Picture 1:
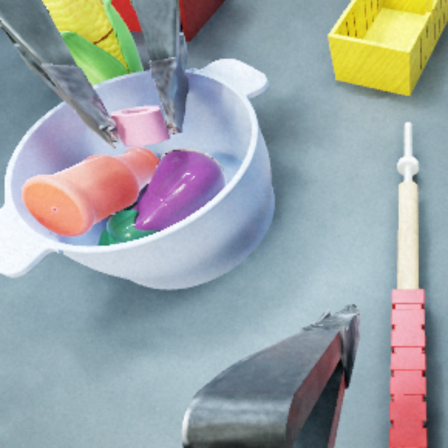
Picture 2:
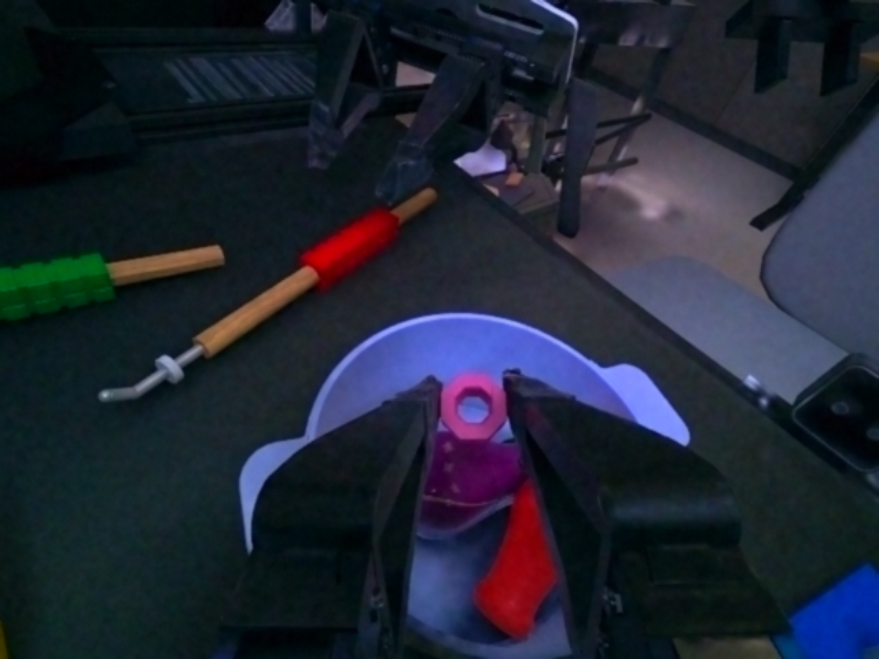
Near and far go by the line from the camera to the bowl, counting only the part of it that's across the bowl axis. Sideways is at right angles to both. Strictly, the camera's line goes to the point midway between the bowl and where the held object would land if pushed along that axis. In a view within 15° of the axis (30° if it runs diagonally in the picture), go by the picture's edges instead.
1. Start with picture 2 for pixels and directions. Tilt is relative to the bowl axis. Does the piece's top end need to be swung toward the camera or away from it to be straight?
The top end needs to be swung away from the camera.
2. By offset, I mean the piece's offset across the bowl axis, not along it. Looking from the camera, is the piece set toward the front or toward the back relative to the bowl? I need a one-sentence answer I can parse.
It is set toward the back.
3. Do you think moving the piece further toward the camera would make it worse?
No
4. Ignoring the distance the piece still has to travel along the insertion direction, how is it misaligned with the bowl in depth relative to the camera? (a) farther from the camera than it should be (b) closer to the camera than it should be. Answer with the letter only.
a
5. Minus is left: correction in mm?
9.8 mm
